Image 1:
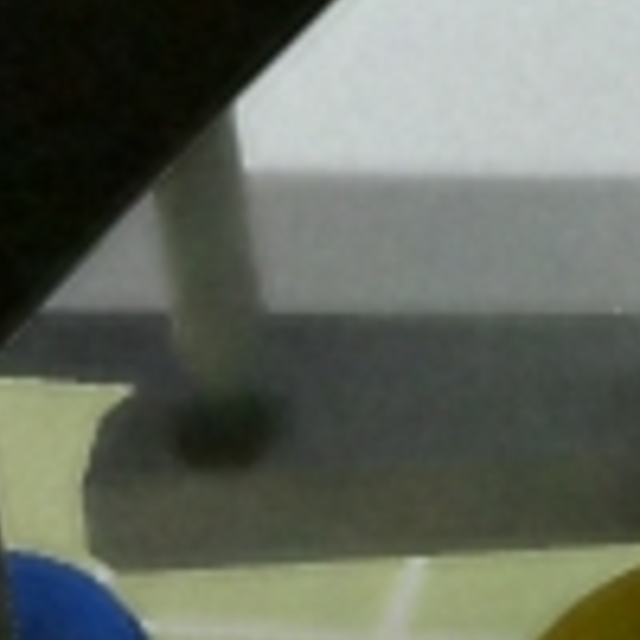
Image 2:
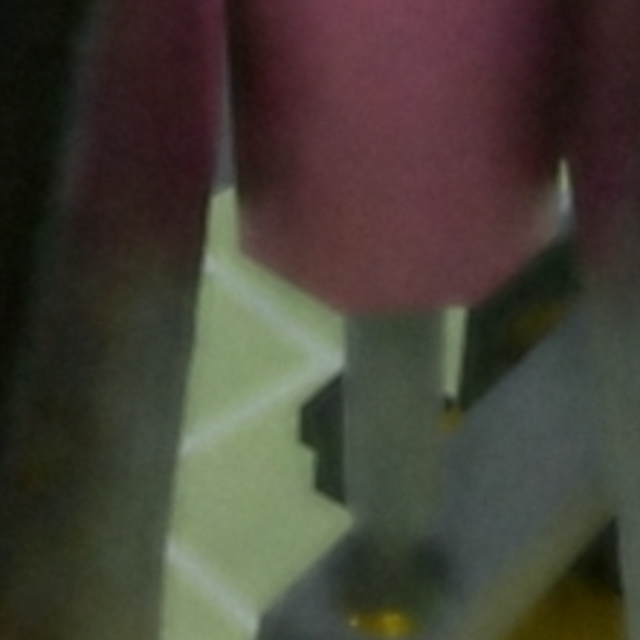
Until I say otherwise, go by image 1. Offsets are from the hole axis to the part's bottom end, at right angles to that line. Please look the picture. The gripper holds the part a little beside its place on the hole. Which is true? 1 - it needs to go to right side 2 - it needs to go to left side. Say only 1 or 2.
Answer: 2
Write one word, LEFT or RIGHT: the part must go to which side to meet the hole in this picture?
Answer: LEFT
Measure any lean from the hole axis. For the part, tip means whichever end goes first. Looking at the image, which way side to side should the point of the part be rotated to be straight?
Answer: Left
